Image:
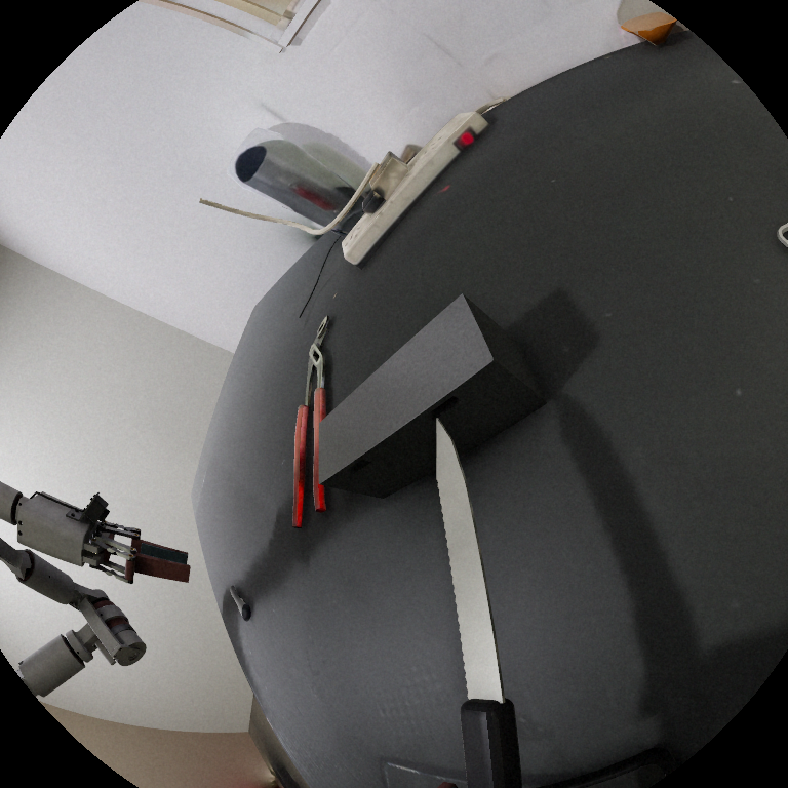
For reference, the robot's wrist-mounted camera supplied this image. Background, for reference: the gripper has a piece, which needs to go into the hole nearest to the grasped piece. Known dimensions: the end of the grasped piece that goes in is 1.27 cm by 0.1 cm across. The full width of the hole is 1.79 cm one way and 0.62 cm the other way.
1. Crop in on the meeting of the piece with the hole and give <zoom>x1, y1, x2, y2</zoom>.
<zoom>320, 360, 490, 530</zoom>
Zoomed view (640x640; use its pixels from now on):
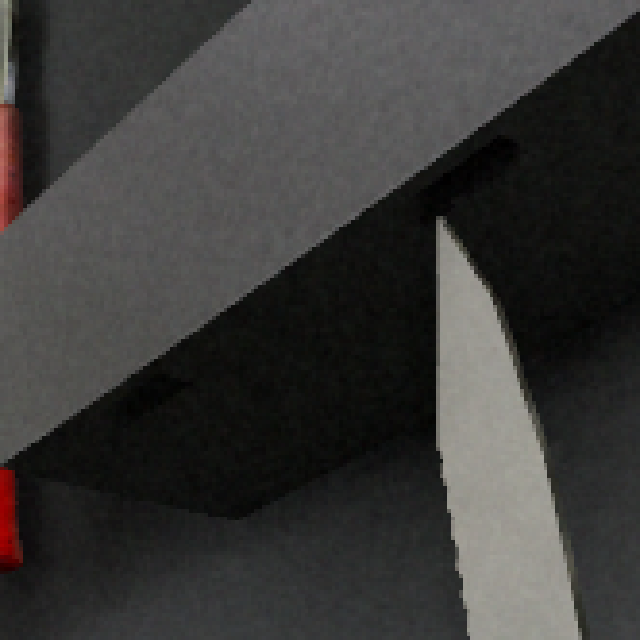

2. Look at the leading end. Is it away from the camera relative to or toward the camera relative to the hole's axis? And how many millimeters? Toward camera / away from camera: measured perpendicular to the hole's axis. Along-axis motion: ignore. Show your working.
Leading end at (441, 216), hole at (460, 184)
Gap along the axis ≈ 6.2 mm
Pushed straight in, it lands at (430, 172)
Its miss has a component of 18.4 px toward the camera
Scale that way ≈ 4.96 px/mm
Offset = 18.4 / 4.96 = 3.7 mm
Answer: toward, 3.7 mm

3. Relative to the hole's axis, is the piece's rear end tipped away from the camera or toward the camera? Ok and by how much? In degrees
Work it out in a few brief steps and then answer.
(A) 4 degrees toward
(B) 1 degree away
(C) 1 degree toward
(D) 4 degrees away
If it were straight, the piece would be seen about 57° from end-on
It's seen about 53° from end-on
Its rear end leans 57 - 53 = 4° toward the camera, so its leading end points away from the camera
Answer: A

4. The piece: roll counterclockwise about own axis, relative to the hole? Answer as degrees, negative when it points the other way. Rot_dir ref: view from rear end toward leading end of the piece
15

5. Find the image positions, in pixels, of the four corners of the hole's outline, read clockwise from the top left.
(387, 214), (500, 134), (534, 152), (422, 229)

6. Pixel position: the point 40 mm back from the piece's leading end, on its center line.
(506, 551)

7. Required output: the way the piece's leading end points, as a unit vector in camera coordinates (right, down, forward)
[-0.08, -0.74, 0.67]
